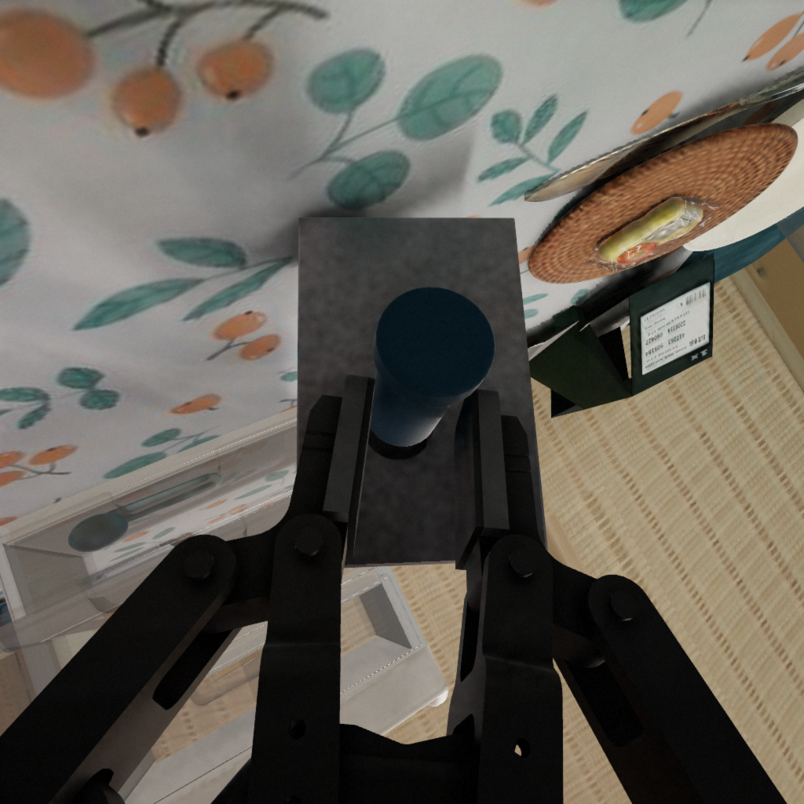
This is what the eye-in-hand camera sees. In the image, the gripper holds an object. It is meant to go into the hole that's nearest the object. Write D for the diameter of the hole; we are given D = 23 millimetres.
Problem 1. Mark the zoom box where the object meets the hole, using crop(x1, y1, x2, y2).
crop(300, 320, 510, 530)
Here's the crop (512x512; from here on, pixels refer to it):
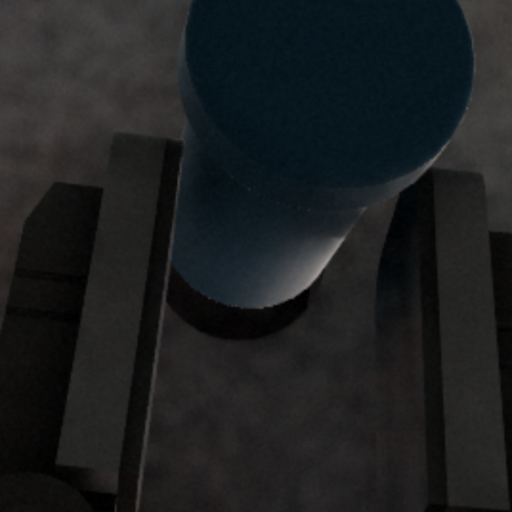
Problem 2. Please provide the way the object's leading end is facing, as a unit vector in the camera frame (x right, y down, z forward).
[-0.17, 0.35, 0.92]
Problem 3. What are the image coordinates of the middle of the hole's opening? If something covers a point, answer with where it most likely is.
[238, 253]
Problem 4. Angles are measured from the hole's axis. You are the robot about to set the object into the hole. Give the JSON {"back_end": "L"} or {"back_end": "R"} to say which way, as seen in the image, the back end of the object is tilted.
{"back_end": "R"}
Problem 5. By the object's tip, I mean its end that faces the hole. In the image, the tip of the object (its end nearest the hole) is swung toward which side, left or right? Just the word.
left
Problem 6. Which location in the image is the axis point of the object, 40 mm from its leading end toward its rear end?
[316, 81]
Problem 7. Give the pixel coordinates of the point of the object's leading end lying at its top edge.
[245, 142]
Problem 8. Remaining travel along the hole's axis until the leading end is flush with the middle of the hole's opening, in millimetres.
Unclear from nearly end-on: about 5 to 24 mm. A side view would help.
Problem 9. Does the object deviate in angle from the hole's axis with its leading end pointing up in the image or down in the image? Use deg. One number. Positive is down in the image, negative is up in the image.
+6
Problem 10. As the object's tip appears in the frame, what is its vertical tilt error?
Tip tilted down
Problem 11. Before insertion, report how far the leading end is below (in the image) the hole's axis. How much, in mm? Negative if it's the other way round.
0
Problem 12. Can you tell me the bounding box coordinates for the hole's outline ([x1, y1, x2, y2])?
[151, 169, 324, 339]
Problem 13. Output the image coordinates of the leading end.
[246, 223]
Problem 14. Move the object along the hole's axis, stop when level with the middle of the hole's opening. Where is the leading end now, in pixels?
[239, 251]
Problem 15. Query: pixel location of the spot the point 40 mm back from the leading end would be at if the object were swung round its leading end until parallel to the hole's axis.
[273, 122]
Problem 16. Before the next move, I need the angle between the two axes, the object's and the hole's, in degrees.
9°
